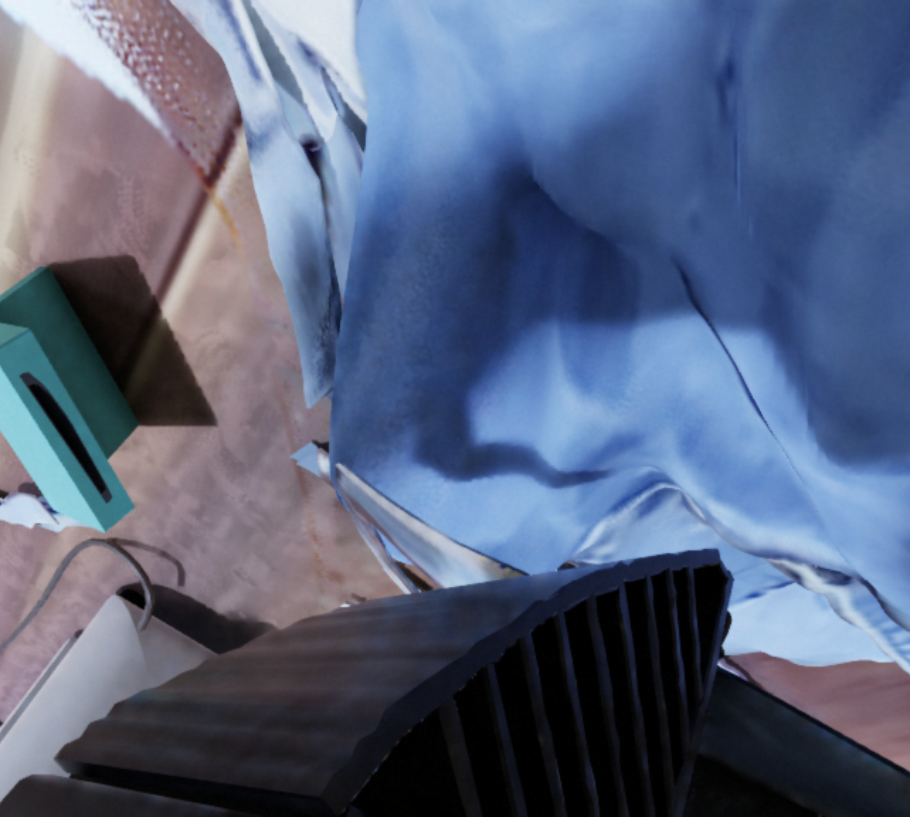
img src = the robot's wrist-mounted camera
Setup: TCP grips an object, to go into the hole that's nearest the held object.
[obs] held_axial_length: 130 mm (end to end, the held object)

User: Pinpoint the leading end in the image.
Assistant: (368, 541)
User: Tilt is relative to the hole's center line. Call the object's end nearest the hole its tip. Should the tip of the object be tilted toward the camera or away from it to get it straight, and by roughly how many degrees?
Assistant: Toward the camera, 31°
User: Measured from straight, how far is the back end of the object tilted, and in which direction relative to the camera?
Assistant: 31°, toward the camera
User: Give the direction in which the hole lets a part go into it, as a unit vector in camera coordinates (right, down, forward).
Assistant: [-0.80, -0.16, 0.58]
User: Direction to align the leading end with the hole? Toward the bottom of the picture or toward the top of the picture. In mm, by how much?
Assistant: 0.2 mm up
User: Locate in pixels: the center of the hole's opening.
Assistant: (72, 438)
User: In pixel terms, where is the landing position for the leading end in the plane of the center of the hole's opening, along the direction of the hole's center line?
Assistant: (84, 443)
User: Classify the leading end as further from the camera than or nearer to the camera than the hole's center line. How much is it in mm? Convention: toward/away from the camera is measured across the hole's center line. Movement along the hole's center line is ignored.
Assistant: 4.3 mm further
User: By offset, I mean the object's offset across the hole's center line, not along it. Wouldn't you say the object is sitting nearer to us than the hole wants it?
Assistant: No
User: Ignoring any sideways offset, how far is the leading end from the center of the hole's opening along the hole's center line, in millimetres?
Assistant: 114.5 mm
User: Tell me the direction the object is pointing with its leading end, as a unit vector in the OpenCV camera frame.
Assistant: [-0.41, -0.02, 0.91]
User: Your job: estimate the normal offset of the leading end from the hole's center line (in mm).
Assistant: 4.3
